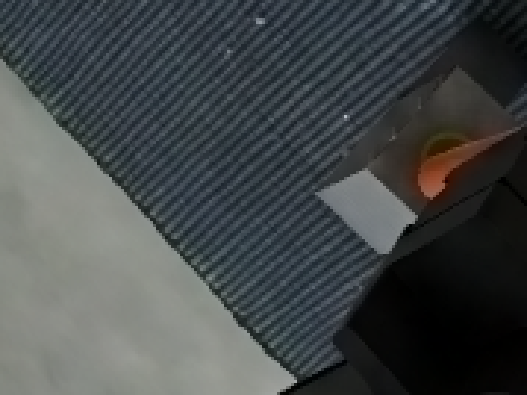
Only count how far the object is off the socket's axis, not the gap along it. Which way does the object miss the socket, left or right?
left
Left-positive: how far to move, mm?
-3 mm
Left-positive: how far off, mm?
3 mm
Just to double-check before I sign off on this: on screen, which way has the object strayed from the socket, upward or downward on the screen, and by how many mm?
Downward, 3 mm
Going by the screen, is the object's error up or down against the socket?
The error is down on the screen.
